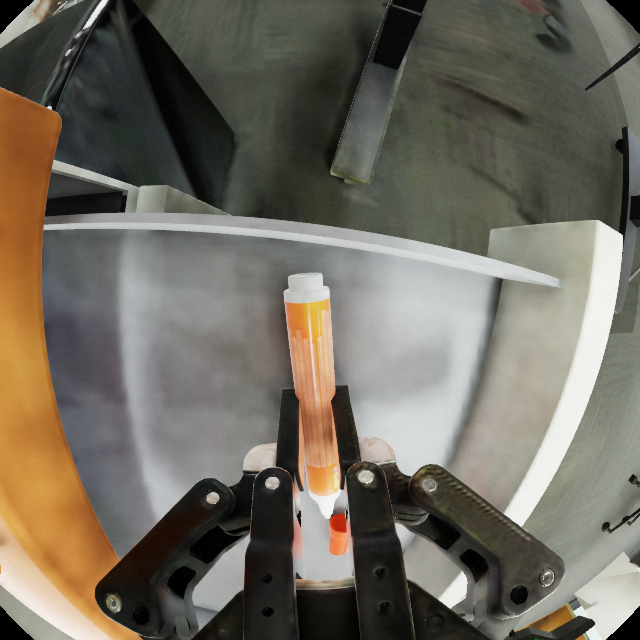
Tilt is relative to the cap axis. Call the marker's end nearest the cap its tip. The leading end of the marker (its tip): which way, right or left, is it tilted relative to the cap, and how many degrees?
Right, 7°
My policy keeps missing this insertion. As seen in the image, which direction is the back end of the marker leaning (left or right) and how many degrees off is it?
Left, 7 degrees
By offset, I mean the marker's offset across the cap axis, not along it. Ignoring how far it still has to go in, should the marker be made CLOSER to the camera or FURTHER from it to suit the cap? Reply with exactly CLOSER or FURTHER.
CLOSER
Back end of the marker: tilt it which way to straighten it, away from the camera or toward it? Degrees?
Away from the camera, 5°
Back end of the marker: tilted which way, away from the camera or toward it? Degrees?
Toward the camera, 5°
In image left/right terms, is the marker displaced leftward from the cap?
Yes
